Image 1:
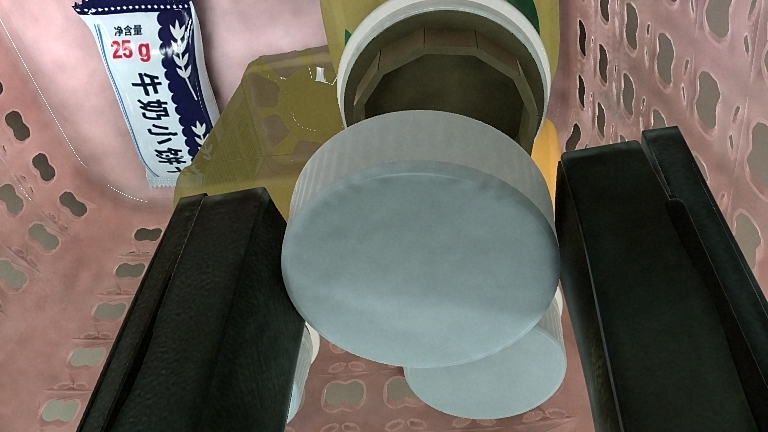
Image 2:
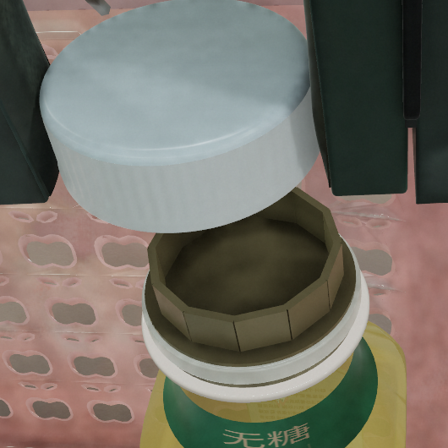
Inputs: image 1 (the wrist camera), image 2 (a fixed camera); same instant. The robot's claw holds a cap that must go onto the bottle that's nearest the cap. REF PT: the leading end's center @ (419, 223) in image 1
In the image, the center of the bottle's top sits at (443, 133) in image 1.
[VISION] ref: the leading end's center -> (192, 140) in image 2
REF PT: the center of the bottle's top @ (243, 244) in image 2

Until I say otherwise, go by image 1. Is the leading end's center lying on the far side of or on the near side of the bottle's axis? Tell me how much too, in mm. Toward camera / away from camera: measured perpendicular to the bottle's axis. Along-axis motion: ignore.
far side, 2.2 mm
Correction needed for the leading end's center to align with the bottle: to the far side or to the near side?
near side
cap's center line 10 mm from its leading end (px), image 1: (418, 269)
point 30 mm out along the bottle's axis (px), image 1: (446, 240)
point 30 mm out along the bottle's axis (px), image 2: (214, 96)
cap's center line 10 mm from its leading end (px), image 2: (179, 83)
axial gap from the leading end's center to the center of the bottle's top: 23.3 mm
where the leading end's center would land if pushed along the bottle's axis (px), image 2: (217, 250)
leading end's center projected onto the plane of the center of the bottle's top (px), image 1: (421, 144)
